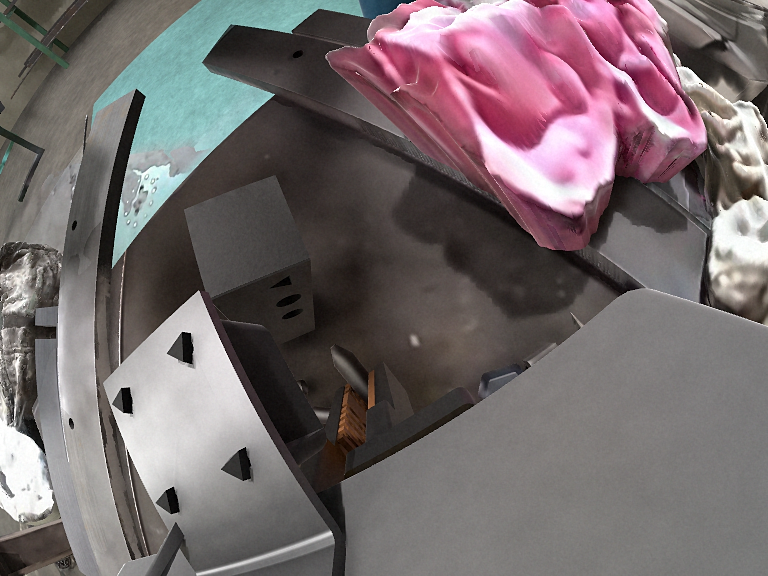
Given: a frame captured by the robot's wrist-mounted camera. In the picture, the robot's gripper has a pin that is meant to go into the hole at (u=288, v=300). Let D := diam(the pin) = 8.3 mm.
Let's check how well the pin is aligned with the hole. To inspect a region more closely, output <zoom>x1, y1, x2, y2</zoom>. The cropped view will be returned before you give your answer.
<zoom>240, 250, 420, 430</zoom>
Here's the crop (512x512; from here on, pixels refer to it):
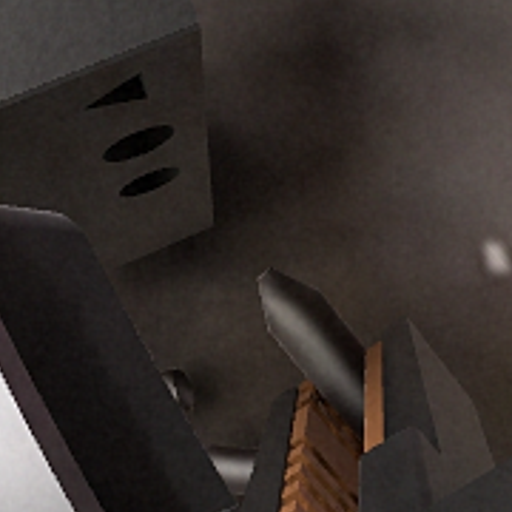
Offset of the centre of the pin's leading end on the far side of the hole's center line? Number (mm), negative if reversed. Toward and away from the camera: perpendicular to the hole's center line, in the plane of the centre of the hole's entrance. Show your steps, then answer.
Leading end at (265, 273), hole at (138, 144)
Gap along the axis ≈ 18.6 mm
Pushed straight in, it lands at (207, 144)
Its miss has a component of 27.3 px away from the camera
Scale that way ≈ 2.28 px/mm
Offset = 27.3 / 2.28 = 12.0 mm
=> 12.0
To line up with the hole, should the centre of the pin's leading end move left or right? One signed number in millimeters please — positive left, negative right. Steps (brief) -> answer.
Leading end at (265, 273), hole at (138, 144)
Gap along the axis ≈ 18.6 mm
Pushed straight in, it lands at (207, 144)
Its miss has a component of 62.7 px right
Scale that way ≈ 7.96 px/mm
Offset = 62.7 / 7.96 = 7.9 mm
=> 7.9
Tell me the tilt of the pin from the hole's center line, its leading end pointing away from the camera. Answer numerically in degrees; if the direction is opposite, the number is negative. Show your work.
If it were straight, the pin would be seen about 82° from end-on
It's seen about 101° from end-on
Its back end leans 101 - 82 = 19° away from the camera, so its leading end points towards the camera
=> -19
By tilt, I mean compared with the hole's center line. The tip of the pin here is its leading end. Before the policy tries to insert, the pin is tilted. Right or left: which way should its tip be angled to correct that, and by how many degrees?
Right, 14 degrees
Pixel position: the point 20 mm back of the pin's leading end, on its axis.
(358, 390)
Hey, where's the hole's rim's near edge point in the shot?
(132, 133)
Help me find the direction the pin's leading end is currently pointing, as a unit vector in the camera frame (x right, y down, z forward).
[-0.58, -0.80, -0.15]
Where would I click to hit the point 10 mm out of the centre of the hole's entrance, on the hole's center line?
(170, 220)
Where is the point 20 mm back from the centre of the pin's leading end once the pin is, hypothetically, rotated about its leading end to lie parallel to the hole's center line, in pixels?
(332, 416)
